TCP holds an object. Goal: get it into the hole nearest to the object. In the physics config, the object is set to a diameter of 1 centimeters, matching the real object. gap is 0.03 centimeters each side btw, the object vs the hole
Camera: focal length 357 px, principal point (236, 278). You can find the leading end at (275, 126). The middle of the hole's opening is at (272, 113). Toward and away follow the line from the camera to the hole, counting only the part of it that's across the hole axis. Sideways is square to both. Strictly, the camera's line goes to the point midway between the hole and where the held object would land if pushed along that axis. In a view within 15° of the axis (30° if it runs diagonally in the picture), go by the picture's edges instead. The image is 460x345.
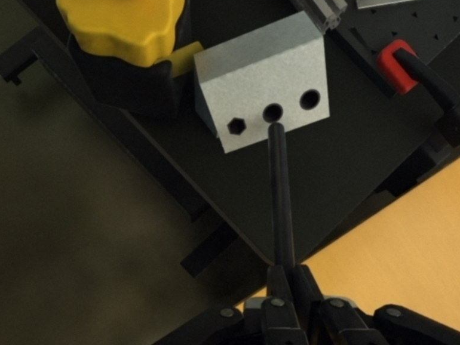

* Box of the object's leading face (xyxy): [268, 120, 283, 132]
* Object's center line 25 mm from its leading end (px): (277, 159)
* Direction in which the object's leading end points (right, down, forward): [0.00, -0.92, 0.38]
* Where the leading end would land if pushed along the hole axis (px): (272, 117)
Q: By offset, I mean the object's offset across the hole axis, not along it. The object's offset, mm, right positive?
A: -1.3 mm
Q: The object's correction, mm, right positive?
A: 1.3 mm
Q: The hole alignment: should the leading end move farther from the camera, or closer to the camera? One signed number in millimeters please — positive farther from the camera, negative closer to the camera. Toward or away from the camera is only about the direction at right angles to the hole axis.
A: -2.0
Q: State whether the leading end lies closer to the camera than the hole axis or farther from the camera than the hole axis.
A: Farther
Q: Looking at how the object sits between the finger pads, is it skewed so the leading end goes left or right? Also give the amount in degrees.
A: 0 deg
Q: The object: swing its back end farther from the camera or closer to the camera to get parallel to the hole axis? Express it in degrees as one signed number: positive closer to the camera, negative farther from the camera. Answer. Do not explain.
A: +9
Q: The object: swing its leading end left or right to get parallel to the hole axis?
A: Left
